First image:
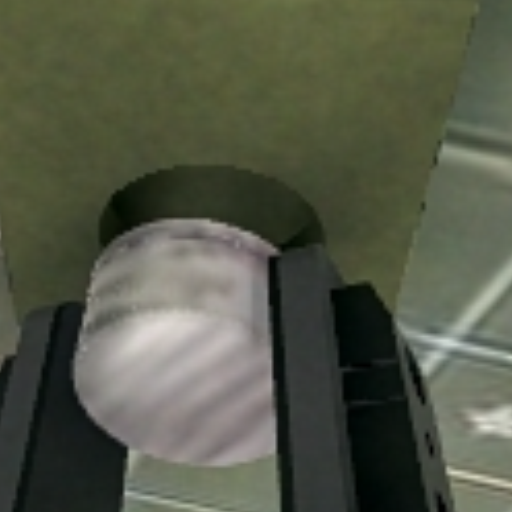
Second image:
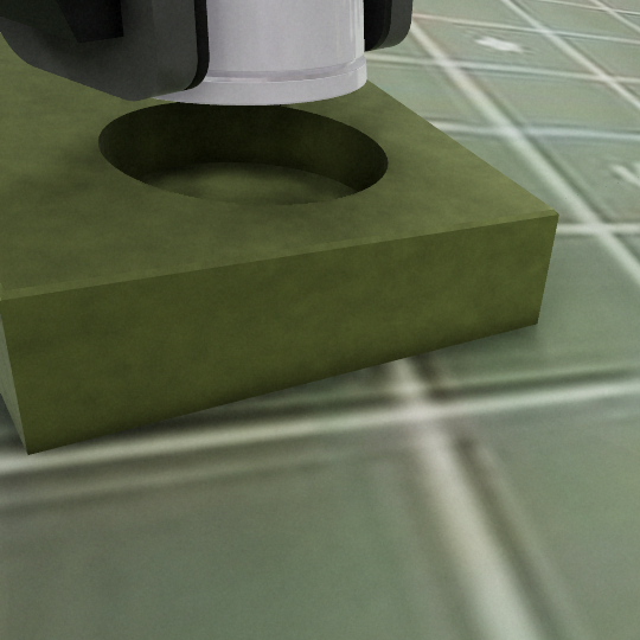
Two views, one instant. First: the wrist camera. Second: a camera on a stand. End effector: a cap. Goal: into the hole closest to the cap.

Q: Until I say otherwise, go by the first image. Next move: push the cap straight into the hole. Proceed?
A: Not yet. Swing the cap's rear end 2.6 degrees right and 6.5 degrees to the far side, pivoting on its leading end. Shift the cap 1.6 mm right. Then slide it straight in.
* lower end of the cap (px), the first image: (197, 296)
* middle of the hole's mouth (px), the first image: (209, 241)
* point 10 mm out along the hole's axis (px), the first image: (208, 299)
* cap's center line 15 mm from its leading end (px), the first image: (189, 391)
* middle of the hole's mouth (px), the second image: (251, 147)
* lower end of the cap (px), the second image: (237, 74)
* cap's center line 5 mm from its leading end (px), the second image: (233, 32)
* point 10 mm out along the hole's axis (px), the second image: (251, 72)
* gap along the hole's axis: 9.8 mm
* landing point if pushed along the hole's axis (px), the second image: (239, 147)
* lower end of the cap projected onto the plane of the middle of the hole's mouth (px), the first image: (199, 240)
